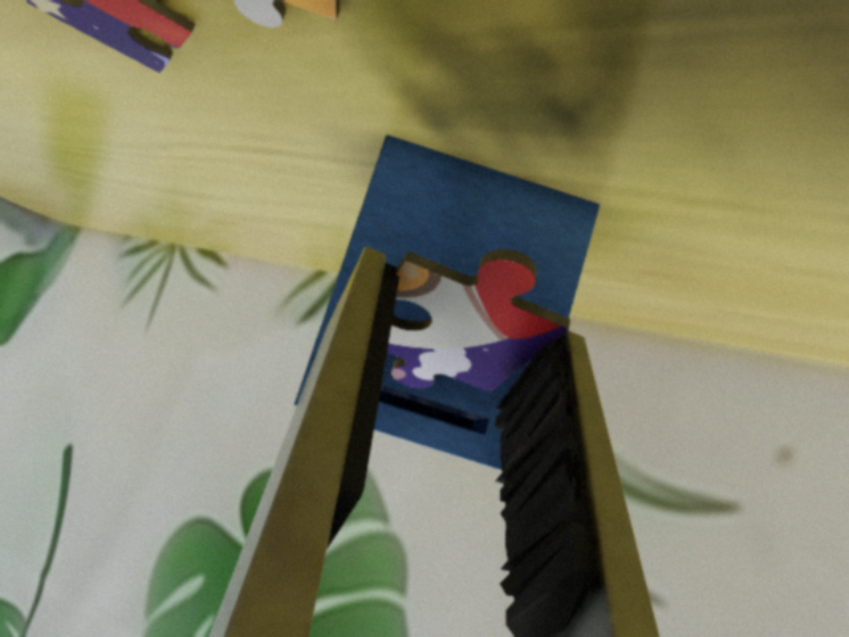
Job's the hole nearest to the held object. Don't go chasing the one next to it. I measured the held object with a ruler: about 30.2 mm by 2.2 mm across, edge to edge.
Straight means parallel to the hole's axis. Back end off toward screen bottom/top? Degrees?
Toward screen top, 18°

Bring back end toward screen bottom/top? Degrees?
Toward screen bottom, 18°

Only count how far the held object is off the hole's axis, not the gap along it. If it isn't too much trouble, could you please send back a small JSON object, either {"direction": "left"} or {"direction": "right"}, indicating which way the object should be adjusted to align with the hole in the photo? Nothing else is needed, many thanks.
{"direction": "right"}

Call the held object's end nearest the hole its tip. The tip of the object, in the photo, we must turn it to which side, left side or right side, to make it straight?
right

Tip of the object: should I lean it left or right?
Right.

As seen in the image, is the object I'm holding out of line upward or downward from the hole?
upward
